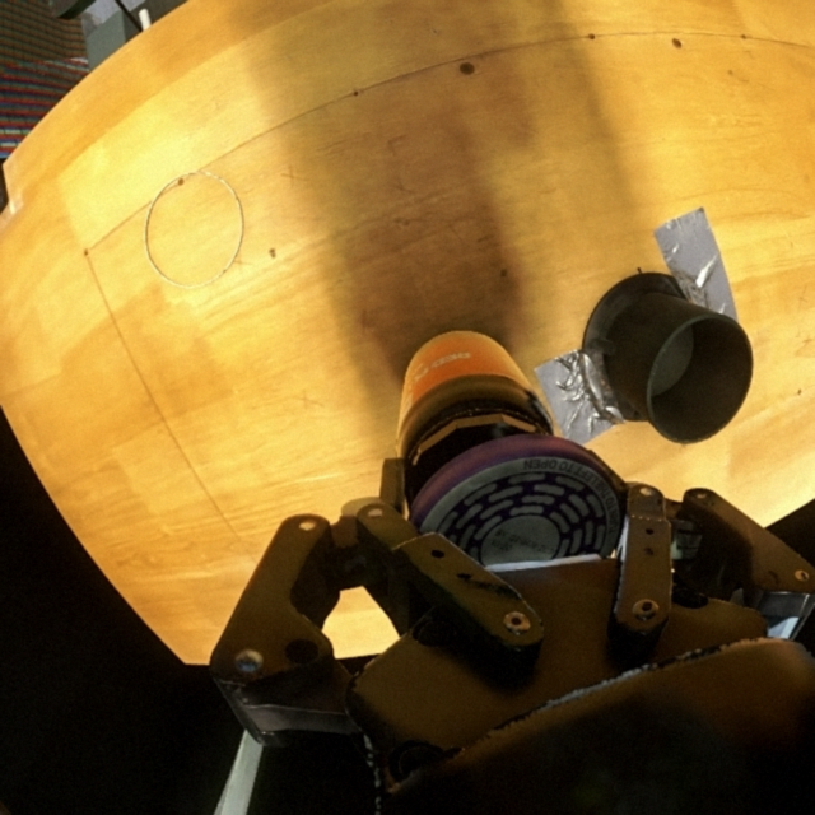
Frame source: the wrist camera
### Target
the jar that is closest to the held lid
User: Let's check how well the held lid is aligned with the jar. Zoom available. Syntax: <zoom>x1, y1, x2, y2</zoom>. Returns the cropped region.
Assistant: <zoom>340, 270, 740, 670</zoom>
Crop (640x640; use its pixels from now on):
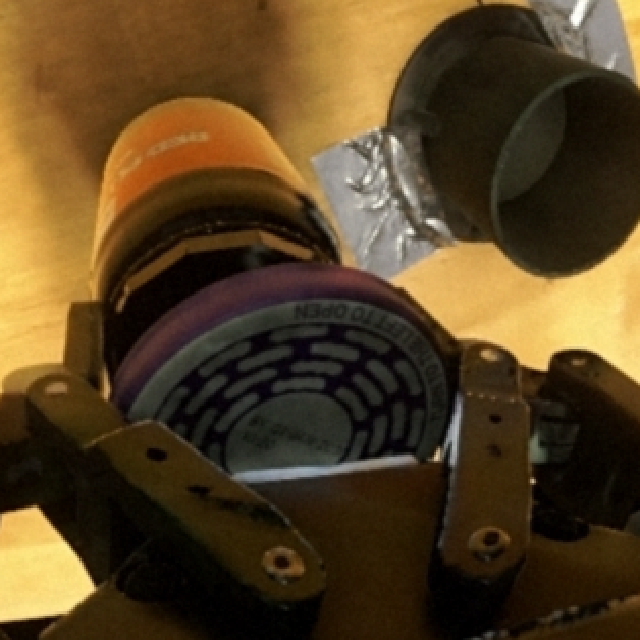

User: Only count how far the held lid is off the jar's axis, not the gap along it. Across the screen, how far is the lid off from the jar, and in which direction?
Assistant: 6 mm to the right

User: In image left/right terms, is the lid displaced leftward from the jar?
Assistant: No

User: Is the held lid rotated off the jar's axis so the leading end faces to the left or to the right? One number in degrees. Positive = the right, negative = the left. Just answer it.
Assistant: -3

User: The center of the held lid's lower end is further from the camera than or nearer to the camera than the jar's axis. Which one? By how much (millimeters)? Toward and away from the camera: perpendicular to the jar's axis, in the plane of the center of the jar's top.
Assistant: 4 mm nearer

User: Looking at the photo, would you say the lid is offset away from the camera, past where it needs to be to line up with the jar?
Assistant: No
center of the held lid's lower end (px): [280, 419]
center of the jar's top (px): [235, 363]
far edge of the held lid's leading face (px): [301, 526]
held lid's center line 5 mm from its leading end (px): [286, 435]
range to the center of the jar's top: 15.4 cm
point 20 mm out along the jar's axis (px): [247, 418]
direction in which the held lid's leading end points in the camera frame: [-0.01, -0.37, 0.93]
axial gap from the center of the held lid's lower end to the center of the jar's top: 27 mm
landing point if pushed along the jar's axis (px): [259, 343]
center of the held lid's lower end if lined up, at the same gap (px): [251, 440]
